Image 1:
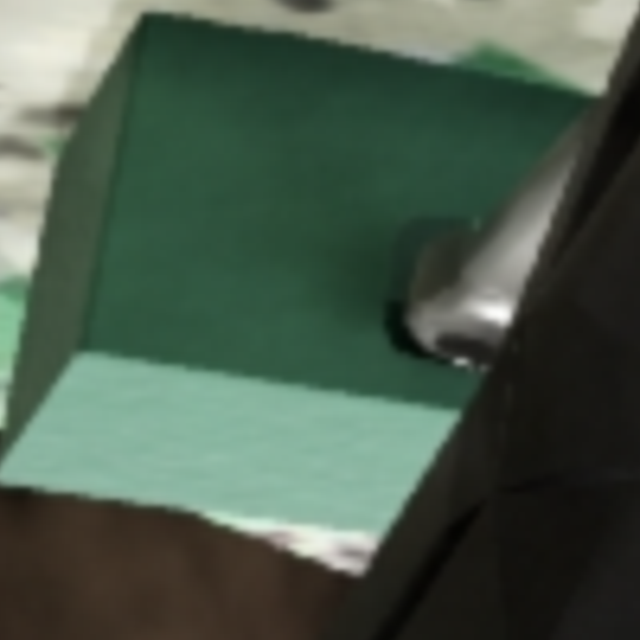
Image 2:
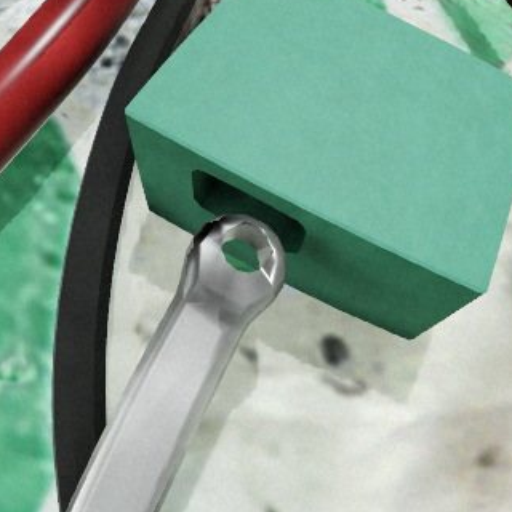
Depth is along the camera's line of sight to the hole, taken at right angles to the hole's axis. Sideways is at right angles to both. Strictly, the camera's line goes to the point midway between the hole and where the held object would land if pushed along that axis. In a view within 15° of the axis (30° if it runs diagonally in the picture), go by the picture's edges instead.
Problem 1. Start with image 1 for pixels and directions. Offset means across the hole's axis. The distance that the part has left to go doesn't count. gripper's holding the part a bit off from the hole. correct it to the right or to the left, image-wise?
to the right
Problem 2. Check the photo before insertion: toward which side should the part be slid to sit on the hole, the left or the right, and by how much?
The right, 3.1 mm
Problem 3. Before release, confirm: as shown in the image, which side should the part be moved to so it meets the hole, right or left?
Right
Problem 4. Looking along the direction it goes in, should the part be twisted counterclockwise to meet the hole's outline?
Yes.
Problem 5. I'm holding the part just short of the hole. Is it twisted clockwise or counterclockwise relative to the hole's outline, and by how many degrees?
Clockwise, 10 degrees.
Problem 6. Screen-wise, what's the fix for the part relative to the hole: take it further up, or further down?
Take it further up on the screen.
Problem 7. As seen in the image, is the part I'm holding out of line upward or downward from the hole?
downward
